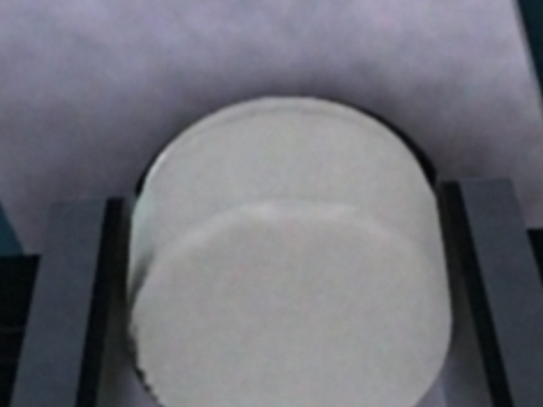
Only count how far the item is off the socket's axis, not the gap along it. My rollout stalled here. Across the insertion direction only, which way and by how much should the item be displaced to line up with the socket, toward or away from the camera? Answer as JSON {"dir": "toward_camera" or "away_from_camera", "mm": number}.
{"dir": "away_from_camera", "mm": 2.1}
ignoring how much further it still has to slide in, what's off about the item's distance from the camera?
it's too close
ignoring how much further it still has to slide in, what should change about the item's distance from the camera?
make it farther
